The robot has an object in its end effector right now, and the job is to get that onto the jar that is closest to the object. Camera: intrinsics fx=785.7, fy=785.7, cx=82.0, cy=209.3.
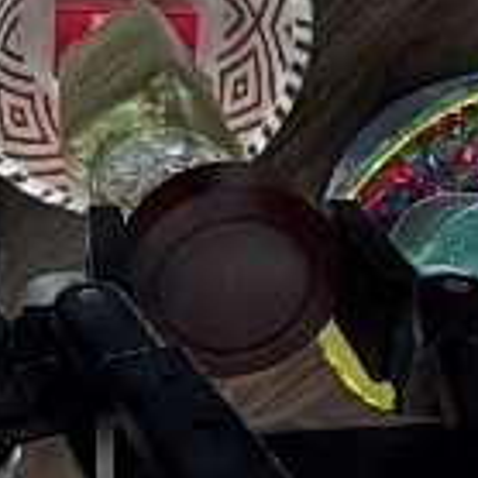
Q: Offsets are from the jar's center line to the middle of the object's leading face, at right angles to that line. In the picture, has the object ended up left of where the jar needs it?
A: No

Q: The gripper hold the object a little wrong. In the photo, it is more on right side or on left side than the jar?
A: Right side

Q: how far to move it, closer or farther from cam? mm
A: farther, 4 mm

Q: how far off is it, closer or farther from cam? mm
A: closer, 4 mm

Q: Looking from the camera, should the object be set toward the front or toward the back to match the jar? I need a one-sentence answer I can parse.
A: It should be set toward the back.
